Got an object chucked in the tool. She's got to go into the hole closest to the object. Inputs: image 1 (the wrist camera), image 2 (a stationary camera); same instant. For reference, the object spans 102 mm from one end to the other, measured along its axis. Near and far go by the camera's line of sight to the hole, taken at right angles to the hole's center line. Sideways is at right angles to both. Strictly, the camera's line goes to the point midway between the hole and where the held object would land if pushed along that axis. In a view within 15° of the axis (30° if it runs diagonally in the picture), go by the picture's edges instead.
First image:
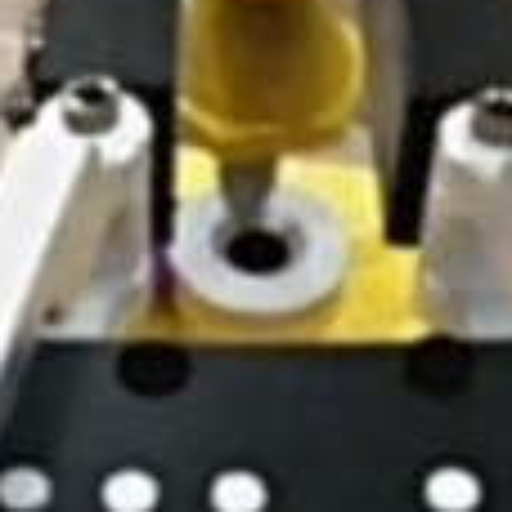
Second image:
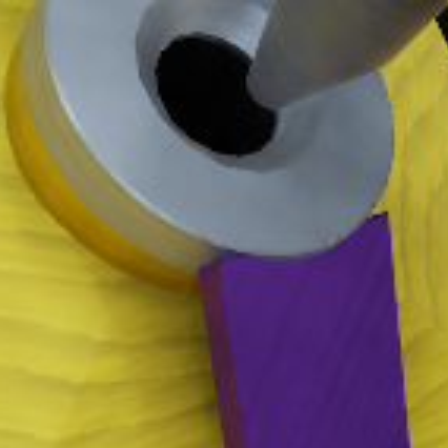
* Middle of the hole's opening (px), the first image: (259, 241)
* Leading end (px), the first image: (242, 223)
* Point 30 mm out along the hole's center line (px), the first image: (271, 107)
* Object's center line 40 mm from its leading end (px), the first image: (258, 46)
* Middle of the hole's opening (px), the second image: (231, 79)
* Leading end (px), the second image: (267, 89)
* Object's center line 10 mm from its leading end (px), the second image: (329, 22)
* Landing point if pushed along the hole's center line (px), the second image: (247, 112)
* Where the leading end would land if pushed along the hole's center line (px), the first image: (241, 239)
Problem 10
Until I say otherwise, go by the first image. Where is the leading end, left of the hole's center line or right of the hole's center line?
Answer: Left
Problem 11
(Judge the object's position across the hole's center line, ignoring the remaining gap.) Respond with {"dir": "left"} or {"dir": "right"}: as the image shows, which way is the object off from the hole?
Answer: {"dir": "left"}
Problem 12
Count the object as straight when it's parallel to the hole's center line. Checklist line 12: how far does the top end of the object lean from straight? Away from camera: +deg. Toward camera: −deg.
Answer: -4°
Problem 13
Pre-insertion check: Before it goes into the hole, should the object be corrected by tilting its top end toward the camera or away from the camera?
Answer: Its top end should be tilted 4° away from the camera.
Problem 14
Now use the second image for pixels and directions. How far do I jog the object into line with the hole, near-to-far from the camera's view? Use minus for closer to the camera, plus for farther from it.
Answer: +1.4 mm
